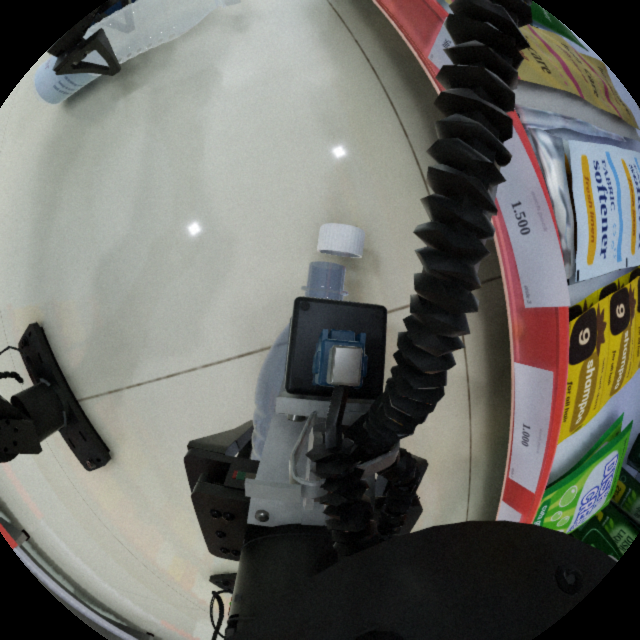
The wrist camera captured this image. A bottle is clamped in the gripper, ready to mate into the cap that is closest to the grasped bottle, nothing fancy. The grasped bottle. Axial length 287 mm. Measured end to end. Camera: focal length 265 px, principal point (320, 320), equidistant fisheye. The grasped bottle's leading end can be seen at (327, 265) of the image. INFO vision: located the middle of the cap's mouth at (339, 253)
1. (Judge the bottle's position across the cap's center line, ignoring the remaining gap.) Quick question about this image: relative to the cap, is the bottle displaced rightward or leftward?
It's displaced leftward.

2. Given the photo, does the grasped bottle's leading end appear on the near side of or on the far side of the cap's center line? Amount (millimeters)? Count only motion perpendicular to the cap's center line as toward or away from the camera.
Can't tell exactly from this view: probably between 7 mm to the near side and 17 mm to the far side. I'd look again from closer, or from another side.

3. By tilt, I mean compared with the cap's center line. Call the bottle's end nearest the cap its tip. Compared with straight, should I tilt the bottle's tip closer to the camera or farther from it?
Closer to the camera.

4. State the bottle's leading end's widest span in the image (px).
37 px

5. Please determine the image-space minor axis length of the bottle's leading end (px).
8 px

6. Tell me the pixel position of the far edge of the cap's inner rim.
(338, 255)

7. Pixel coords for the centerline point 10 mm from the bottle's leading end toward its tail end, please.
(325, 280)

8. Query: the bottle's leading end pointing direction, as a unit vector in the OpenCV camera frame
[0.12, -0.99, 0.00]

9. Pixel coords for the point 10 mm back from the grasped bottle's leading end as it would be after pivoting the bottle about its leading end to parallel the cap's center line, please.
(325, 280)

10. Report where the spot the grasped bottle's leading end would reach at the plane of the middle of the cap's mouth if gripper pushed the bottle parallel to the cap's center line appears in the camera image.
(329, 253)

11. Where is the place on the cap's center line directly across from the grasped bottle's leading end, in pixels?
(337, 266)
